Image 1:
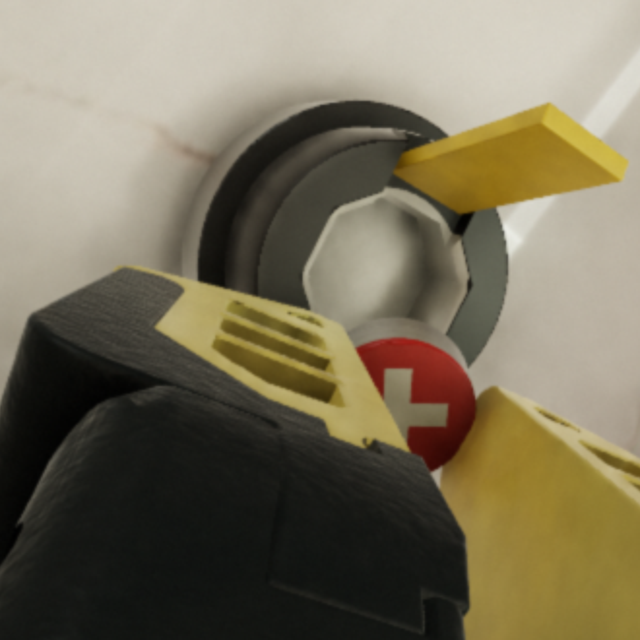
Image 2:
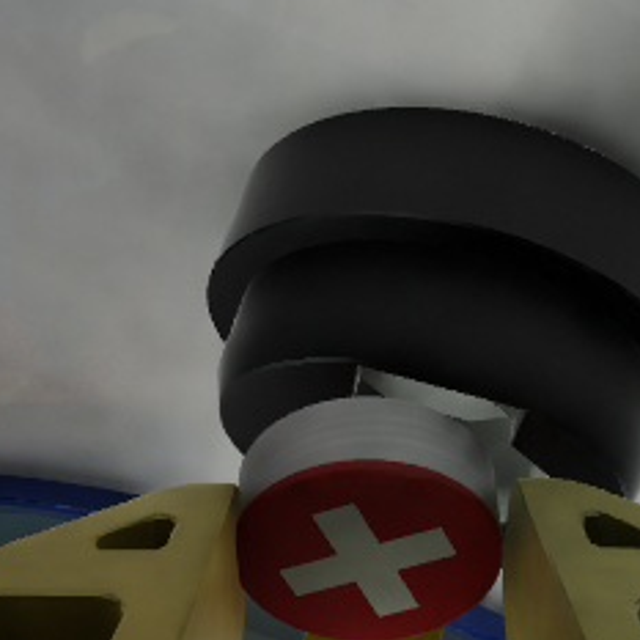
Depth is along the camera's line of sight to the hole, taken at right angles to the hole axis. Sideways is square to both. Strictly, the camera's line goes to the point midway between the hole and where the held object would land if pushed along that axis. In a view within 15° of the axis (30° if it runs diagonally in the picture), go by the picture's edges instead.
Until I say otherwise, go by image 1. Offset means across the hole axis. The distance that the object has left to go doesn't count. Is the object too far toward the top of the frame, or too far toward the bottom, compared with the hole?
Too far toward the bottom

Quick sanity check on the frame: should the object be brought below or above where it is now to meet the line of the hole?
Above

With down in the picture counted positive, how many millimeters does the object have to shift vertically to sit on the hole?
-11.4 mm

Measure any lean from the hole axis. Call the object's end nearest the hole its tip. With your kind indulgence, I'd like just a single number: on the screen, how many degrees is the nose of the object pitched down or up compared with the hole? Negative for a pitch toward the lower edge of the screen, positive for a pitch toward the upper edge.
+20°

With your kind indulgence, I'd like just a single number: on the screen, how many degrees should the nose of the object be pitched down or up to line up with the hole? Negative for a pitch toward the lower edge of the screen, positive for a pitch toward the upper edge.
-20°

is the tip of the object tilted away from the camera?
yes

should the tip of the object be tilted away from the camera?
no
